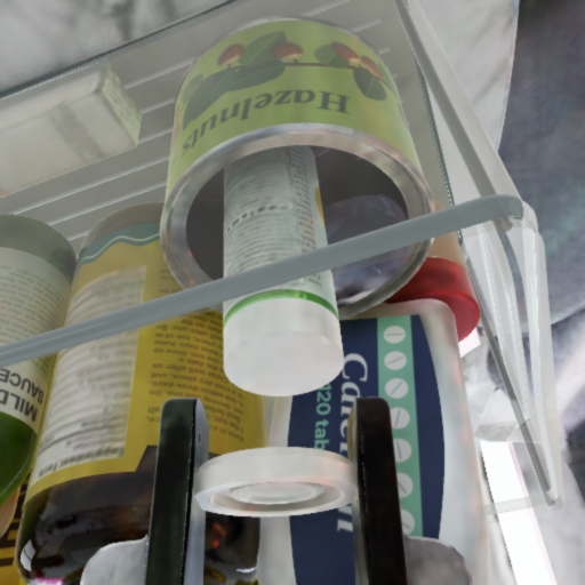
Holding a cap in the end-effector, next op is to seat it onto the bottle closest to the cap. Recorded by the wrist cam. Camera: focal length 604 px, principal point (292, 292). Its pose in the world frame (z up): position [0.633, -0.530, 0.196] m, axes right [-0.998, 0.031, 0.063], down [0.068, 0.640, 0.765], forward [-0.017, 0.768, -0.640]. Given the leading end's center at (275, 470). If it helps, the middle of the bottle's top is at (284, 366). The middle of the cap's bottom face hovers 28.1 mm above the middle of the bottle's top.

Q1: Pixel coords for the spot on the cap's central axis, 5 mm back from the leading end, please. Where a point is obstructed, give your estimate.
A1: (276, 495)
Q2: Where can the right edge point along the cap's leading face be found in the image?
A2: (353, 466)
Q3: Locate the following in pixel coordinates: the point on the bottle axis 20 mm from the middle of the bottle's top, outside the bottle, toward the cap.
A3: (289, 443)
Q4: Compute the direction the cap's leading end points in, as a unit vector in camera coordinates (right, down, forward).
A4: [-0.04, -0.85, 0.52]
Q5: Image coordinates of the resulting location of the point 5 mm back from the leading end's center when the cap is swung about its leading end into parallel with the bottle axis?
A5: (277, 494)
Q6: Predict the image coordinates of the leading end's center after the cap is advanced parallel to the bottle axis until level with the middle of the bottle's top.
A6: (270, 355)
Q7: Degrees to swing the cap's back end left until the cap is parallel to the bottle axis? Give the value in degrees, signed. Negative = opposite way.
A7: -1.2
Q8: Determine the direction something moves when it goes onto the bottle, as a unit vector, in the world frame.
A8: [0.00, 0.00, -1.00]
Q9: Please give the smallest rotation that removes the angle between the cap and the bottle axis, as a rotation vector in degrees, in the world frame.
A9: [8, -1, 0]
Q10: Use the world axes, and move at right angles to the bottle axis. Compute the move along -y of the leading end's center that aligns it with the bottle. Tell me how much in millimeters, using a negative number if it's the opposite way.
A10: -5.2
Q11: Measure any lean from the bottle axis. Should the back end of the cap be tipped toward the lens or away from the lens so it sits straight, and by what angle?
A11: Toward the lens, 8.2°
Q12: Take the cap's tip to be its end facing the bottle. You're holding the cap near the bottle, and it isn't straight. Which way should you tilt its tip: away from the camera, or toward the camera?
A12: away
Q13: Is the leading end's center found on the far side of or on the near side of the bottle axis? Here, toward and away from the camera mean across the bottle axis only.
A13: near side
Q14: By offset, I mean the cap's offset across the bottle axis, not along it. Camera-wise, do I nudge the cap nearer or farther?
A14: farther
